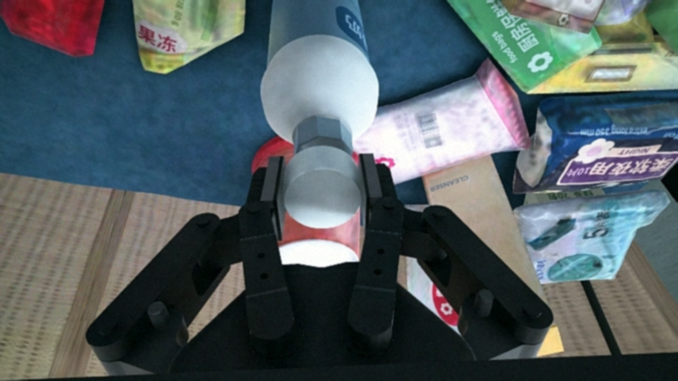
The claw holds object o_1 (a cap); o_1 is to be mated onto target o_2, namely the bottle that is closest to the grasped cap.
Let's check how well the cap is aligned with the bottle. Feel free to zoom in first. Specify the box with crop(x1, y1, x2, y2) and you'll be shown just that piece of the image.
crop(240, 100, 360, 220)
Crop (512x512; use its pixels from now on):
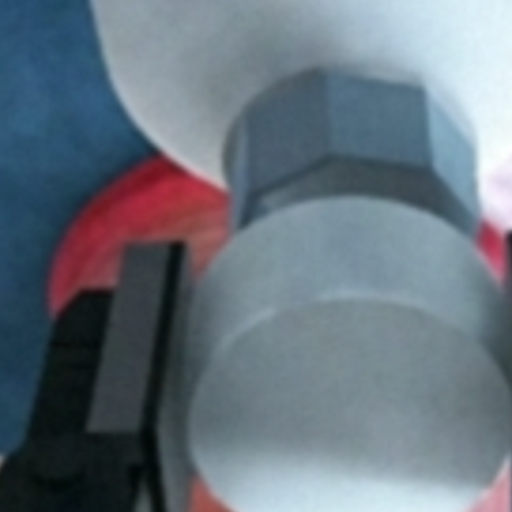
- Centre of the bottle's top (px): (355, 246)
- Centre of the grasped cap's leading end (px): (349, 333)
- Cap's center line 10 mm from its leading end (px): (351, 388)
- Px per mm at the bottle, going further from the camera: 5.9
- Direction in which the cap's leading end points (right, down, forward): [-0.05, -0.62, 0.78]
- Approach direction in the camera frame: [-0.06, -0.77, 0.63]
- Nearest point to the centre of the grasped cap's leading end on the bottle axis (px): (361, 348)
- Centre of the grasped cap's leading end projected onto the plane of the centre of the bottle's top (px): (344, 230)
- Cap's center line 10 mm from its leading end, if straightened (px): (352, 402)

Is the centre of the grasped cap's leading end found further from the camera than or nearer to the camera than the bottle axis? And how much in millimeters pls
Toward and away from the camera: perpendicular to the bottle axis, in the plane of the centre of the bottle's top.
2.7 mm nearer

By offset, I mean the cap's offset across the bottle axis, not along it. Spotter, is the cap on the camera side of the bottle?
Yes

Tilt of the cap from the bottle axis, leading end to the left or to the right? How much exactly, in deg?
0°

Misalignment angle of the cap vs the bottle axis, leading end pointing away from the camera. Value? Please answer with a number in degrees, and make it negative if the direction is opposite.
+12
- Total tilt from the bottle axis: 12°
